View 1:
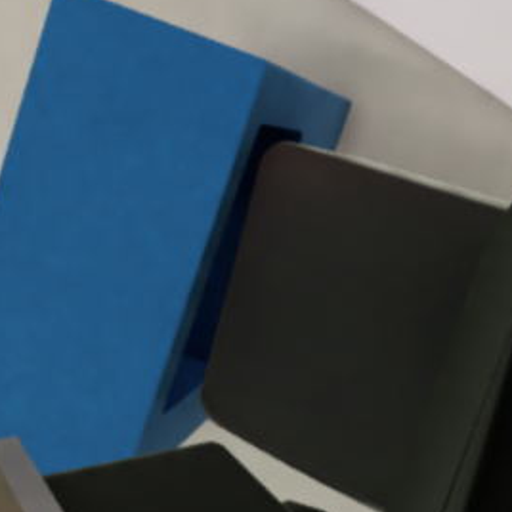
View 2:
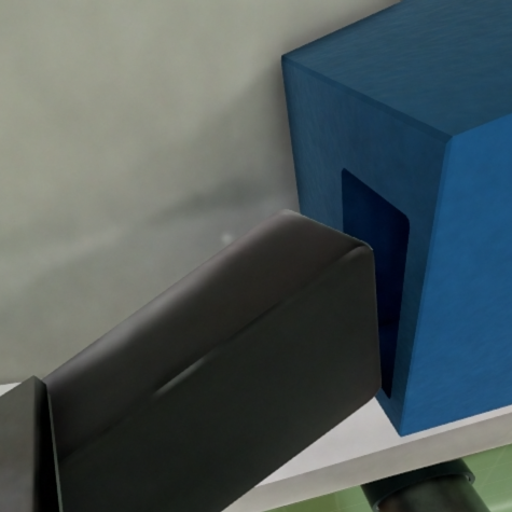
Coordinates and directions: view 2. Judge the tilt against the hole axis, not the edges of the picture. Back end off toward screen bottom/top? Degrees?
Toward screen bottom, 16.6°

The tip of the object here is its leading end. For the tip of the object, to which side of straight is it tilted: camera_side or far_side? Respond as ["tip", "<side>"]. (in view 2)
["tip", "far_side"]
